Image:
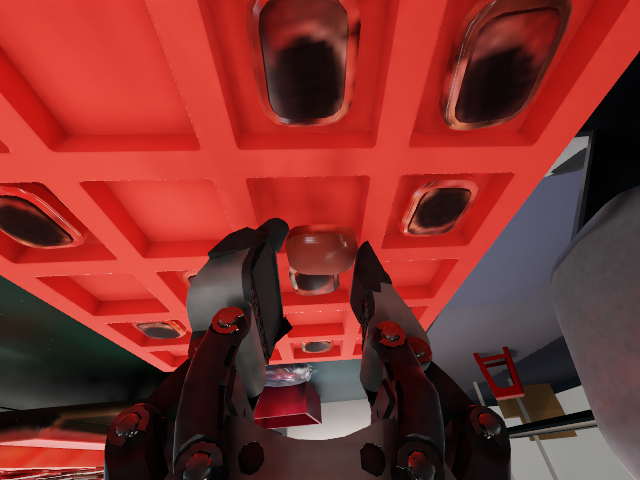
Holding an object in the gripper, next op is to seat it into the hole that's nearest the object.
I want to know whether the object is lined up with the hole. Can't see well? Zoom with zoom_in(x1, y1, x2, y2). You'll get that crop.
zoom_in(210, 120, 440, 350)
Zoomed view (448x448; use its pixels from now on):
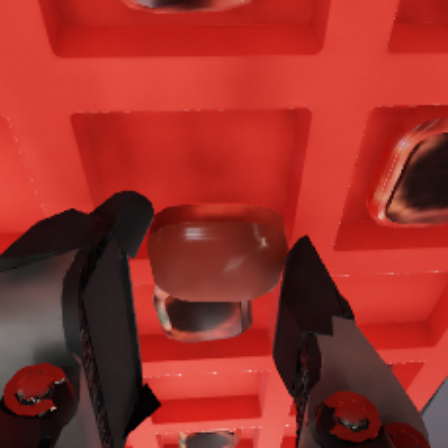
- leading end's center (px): (216, 240)
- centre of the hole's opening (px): (197, 195)
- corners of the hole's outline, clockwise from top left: (69, 114), (317, 103), (289, 253), (107, 264)
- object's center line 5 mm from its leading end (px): (216, 258)
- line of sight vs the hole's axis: 46.5°
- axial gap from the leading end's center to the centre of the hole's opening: 8 mm
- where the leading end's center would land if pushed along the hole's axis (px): (214, 218)
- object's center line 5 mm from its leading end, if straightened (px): (218, 256)

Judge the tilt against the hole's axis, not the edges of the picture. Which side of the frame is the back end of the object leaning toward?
Left

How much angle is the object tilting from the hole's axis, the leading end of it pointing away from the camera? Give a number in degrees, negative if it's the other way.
-8.4

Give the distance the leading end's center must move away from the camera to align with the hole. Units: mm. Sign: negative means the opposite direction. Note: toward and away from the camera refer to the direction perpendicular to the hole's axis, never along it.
-9

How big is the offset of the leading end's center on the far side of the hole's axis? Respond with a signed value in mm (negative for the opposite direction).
+9
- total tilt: 9.5°
